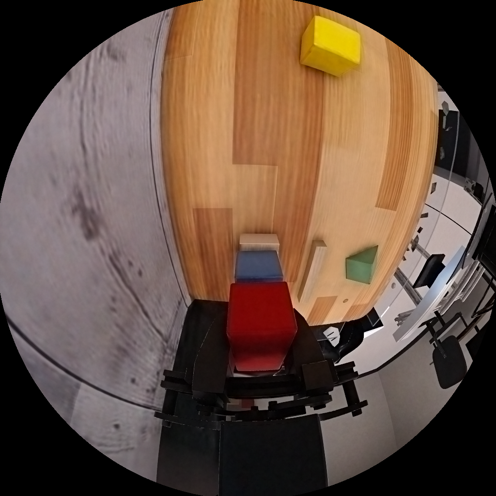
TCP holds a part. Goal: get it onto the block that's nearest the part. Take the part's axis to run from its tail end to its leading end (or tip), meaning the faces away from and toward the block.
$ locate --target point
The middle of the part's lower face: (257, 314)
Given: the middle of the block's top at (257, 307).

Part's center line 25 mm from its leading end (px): (259, 349)
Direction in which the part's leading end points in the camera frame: [-0.01, -0.56, 0.83]
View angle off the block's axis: 53°
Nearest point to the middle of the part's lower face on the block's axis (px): (257, 317)
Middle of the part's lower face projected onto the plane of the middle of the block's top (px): (257, 304)
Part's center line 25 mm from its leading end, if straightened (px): (259, 349)
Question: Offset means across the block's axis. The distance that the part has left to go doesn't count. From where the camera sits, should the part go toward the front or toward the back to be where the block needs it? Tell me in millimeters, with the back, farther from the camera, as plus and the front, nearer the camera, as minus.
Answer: +4 mm
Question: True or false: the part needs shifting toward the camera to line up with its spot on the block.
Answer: False
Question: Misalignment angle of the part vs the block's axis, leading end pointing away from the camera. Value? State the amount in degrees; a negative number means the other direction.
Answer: -1
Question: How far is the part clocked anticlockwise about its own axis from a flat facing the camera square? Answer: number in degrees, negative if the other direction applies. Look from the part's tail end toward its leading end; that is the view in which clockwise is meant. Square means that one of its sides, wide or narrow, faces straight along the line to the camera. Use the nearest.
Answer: -3
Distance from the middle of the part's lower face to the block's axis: 4 mm
